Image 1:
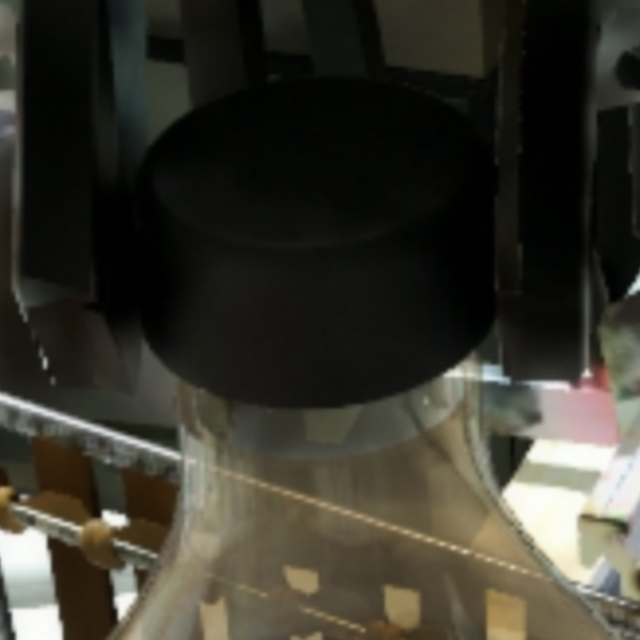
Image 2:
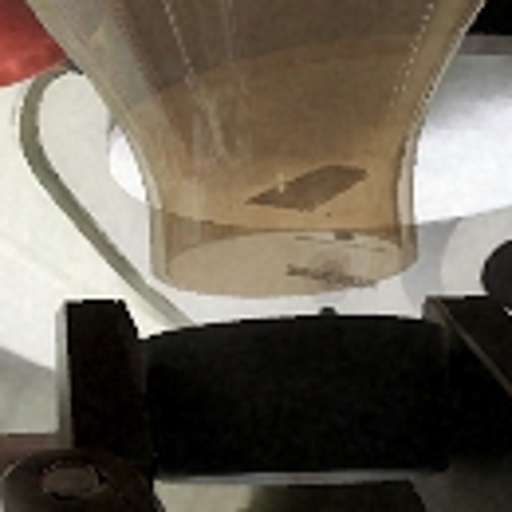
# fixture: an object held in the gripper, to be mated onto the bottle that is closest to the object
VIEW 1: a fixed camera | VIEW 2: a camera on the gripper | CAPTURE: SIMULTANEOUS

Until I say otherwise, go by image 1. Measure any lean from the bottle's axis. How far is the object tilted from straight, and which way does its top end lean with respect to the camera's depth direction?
5 degrees, top end toward the camera
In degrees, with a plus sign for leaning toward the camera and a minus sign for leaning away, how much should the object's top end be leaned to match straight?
-5°
